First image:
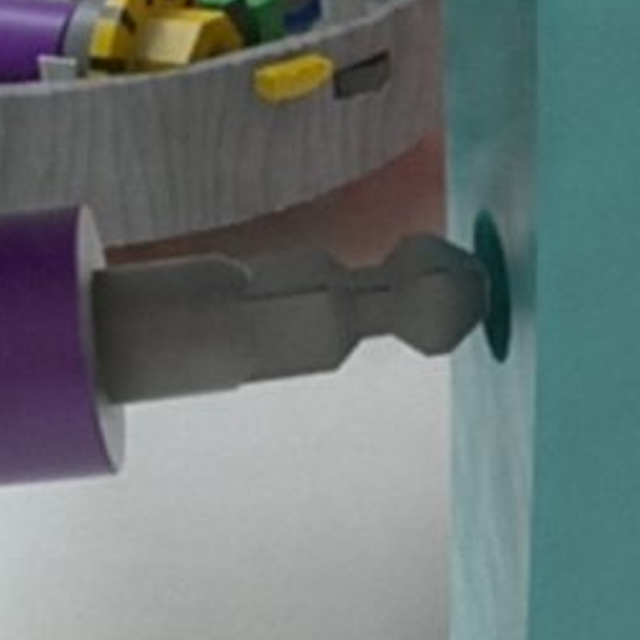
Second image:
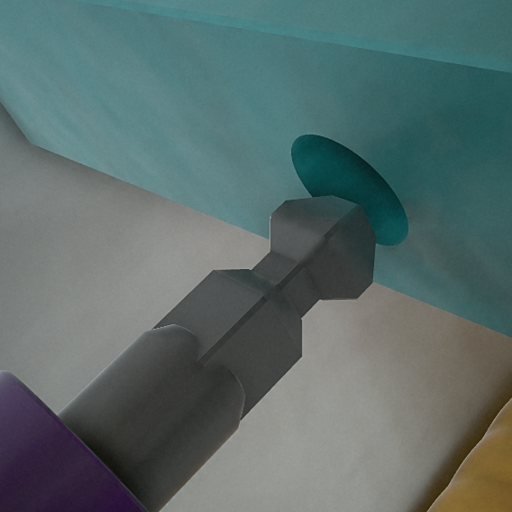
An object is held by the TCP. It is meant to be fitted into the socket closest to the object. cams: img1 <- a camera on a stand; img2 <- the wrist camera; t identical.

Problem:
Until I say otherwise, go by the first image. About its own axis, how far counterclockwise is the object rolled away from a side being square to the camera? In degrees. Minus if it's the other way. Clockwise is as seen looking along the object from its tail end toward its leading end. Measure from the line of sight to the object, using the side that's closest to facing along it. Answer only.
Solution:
-28

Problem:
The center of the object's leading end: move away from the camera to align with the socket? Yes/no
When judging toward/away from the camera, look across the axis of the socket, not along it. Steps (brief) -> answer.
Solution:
The first image: leading end at x=484, y=284, socket at x=491, y=285
The second image: leading end at x=355, y=214, socket at x=348, y=191
Let g be the gap along the axis, d the offset away from the first image's camera, and s the offset downward in the first image
s ≈ -0.1 mm
In the first image it looks 0.4 mm out along the axis: 0.98 g + 0.21 d = 0.4
In the second image it looks 1.5 mm across the axis (right is positive): -0.97 d - 0.23 s = 1.5
Solving: g = 0.7 mm, d = -1.5 mm
Final answer: yes

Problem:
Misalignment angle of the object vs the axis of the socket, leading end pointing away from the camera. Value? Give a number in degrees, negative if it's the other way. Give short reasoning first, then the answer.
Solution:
Leading end at x=484, y=284
30 mm back along its center line: x=27, y=346
If it were straight, that would be at x=23, y=331
The difference has a component of 2.1 px away from the camera
At about 2.26 px/mm, that's 2.1 / 2.26 = 0.9 mm
Its tail end leans asin(0.9 / 30) = 2° that way, so its leading end points towards the camera
Final answer: -2

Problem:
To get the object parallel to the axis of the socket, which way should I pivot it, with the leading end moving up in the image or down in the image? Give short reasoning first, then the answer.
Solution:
Leading end at x=484, y=284
30 mm back along its center line: x=27, y=346
If it were straight, that would be at x=23, y=331
The difference has a component of 15.4 px down in the image
At about 15.38 px/mm, that's 15.4 / 15.38 = 1.0 mm
Its tail end leans asin(1.0 / 30) = 2° that way, so its leading end points up in the image
Final answer: down

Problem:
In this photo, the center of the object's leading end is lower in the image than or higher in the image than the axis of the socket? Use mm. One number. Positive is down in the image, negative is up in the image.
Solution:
-0.1
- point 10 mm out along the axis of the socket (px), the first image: x=342, y=303
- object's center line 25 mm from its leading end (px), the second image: x=101, y=469
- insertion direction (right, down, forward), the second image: [0.66, -0.68, 0.34]
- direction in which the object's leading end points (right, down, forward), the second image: [0.69, -0.66, 0.31]
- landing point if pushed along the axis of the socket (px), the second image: x=362, y=207
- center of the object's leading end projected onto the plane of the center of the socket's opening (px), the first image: x=495, y=282
